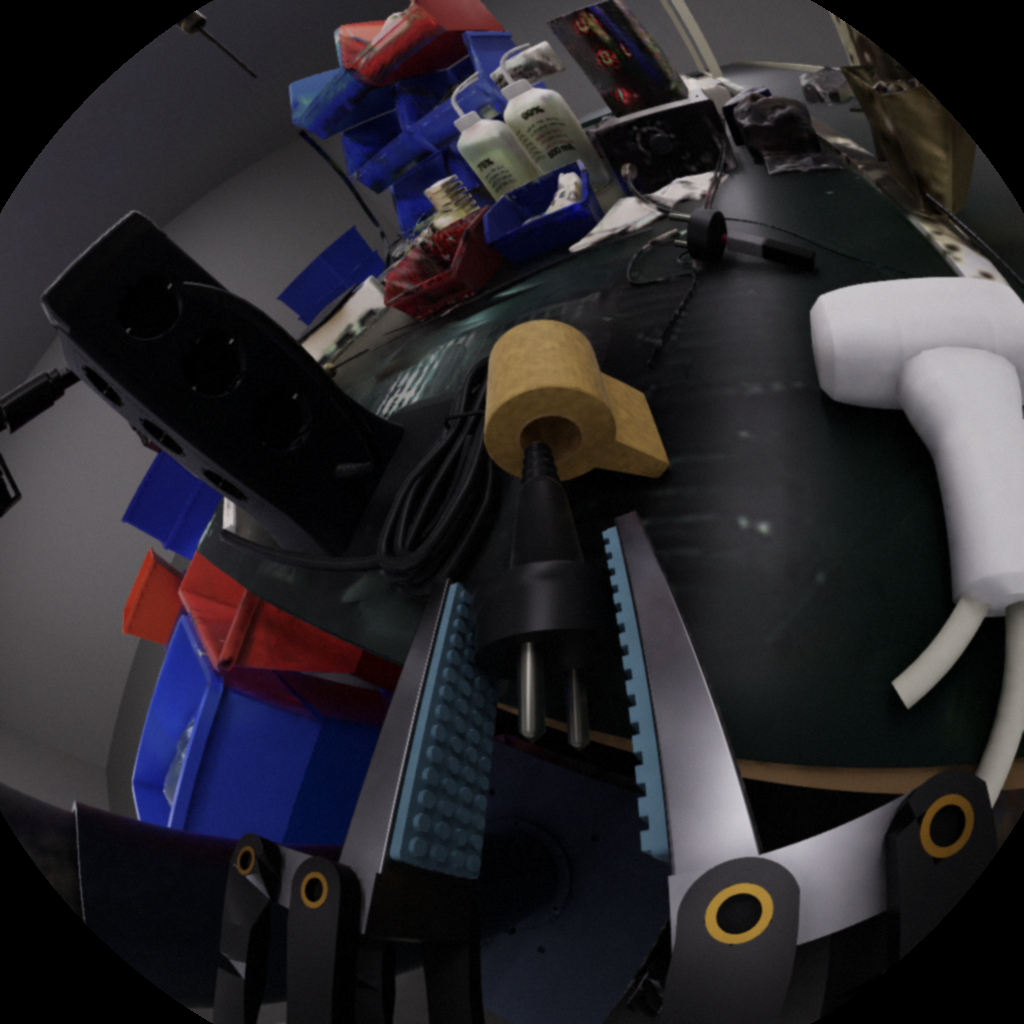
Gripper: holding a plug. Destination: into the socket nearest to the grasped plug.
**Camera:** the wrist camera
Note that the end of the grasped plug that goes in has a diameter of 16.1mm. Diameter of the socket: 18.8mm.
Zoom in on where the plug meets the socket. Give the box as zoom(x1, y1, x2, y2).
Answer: zoom(390, 350, 650, 610)
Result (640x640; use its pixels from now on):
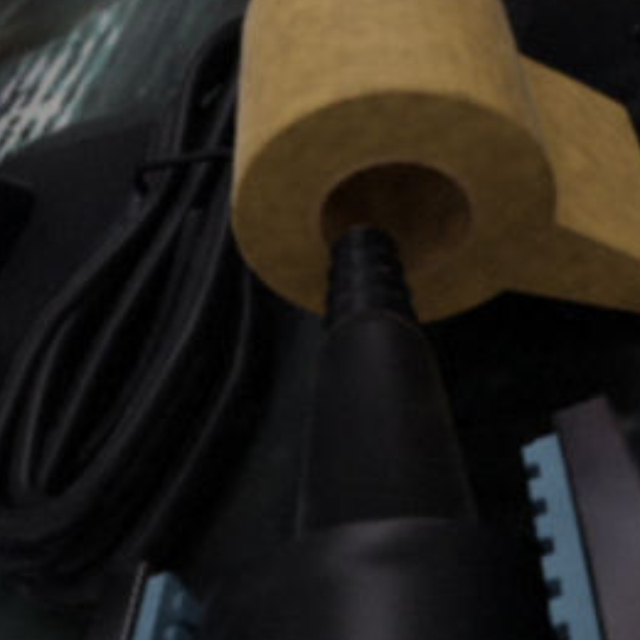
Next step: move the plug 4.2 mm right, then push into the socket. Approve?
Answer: No. Tilt the plug's rear end 4° to the far side, pivoting on its leading end. Then make that move, and push it straight in.
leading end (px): (362, 238)
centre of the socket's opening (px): (395, 220)
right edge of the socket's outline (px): (472, 215)
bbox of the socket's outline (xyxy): [318, 162, 472, 273]
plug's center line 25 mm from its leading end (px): (376, 394)
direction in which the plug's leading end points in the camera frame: [-0.01, -0.76, 0.65]
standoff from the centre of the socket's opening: 2.7 mm
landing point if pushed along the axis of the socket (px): (361, 222)
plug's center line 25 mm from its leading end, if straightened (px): (373, 405)
